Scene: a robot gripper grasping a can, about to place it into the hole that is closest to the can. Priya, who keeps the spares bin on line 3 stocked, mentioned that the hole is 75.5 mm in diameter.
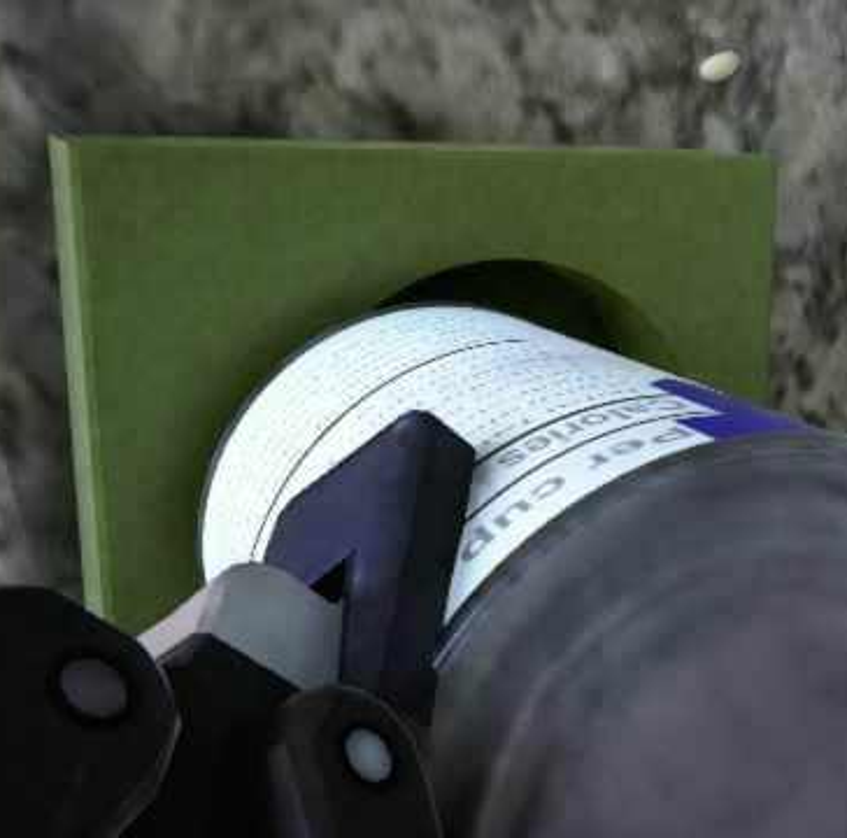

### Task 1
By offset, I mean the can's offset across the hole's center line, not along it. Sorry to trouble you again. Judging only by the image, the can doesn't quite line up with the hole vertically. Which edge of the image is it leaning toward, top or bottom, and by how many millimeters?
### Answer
Bottom, 4.6 mm
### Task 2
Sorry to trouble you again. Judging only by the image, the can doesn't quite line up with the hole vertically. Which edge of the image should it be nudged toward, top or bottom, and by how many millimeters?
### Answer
Top, 4.6 mm
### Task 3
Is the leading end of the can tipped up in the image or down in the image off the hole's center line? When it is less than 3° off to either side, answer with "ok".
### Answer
ok
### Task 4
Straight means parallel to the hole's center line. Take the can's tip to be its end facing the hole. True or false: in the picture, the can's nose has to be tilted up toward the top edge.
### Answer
True
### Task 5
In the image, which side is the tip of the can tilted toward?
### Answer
Right
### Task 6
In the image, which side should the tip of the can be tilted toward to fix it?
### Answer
Left
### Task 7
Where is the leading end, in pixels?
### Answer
(437, 526)
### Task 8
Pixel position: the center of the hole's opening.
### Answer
(506, 477)
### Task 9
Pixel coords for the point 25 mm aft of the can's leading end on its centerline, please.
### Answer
(482, 568)
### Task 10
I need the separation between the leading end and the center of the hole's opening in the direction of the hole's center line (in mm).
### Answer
6.5
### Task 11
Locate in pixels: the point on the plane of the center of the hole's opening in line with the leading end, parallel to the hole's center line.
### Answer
(425, 515)
